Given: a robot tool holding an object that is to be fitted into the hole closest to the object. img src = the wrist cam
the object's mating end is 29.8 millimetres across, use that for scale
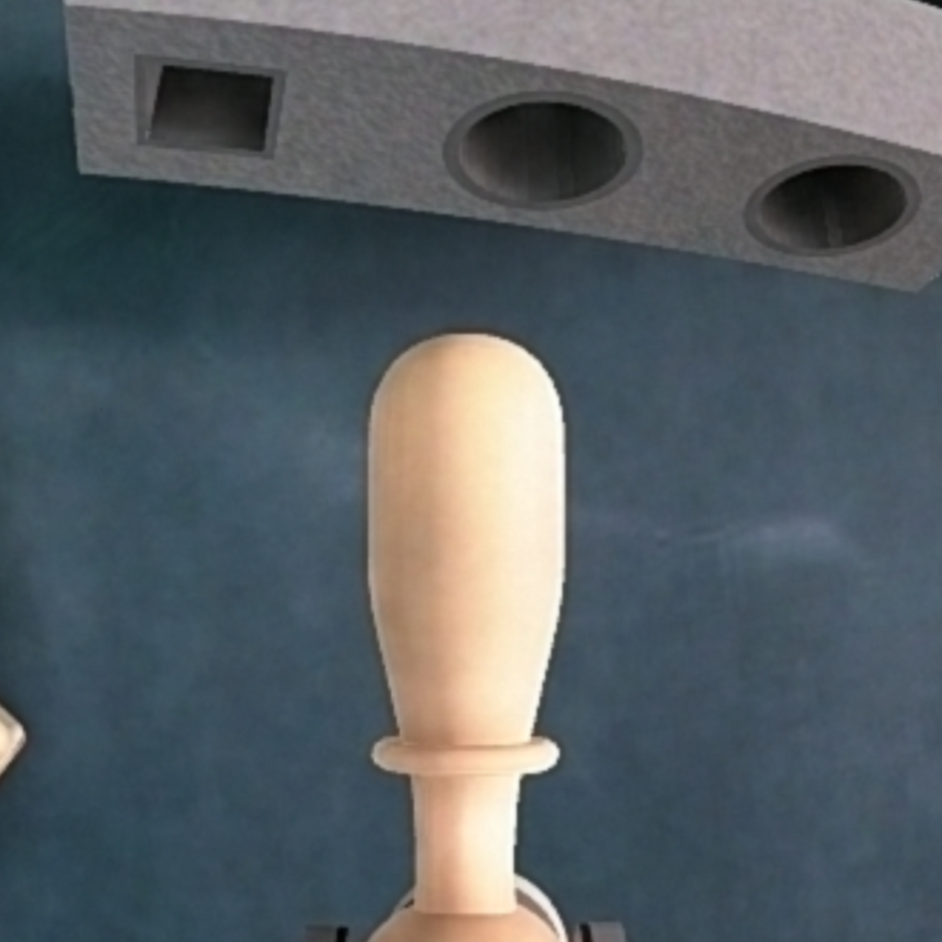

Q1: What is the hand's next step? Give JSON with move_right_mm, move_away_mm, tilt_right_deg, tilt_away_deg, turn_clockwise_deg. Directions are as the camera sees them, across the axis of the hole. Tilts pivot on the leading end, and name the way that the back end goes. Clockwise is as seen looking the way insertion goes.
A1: {"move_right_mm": 13.3, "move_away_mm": 7.0, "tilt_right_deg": 0, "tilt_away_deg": -12, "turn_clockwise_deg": 0}
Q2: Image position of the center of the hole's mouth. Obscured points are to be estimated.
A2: (543, 154)
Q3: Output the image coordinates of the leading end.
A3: (466, 339)
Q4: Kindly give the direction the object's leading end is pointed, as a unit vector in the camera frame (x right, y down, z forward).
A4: [0.00, -0.98, 0.17]
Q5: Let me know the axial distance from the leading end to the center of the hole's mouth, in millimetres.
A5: 41.5
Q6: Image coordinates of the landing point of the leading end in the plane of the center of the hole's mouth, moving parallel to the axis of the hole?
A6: (468, 131)
